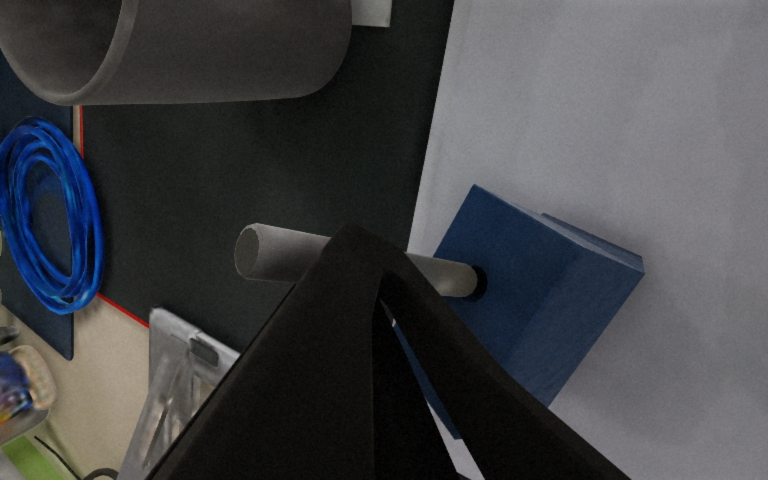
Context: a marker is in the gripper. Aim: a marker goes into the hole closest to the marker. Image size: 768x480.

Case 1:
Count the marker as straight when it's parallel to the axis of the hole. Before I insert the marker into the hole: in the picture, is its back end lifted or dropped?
Dropped
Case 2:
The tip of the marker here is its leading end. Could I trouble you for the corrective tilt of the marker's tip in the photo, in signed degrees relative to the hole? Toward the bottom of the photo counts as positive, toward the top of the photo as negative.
+3°
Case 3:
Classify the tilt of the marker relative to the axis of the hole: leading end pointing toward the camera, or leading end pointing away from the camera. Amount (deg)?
9 degrees away
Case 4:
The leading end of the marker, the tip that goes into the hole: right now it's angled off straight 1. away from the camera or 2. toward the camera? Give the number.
1
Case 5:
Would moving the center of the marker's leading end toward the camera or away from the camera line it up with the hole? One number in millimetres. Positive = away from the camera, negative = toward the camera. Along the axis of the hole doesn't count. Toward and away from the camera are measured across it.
-2
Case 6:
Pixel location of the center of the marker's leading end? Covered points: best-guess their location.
(463, 280)
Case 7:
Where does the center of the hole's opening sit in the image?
(472, 283)
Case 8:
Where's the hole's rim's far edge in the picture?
(458, 280)
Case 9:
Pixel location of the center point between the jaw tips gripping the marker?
(355, 256)
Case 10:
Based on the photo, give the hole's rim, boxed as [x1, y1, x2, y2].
[457, 265, 487, 302]
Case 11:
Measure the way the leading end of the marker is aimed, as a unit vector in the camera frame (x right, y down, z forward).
[0.67, 0.14, 0.73]
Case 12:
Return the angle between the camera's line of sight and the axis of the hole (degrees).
40
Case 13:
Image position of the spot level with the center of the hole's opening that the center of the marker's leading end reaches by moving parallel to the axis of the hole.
(465, 280)
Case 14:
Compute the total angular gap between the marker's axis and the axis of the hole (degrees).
10
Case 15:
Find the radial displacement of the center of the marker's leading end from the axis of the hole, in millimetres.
2
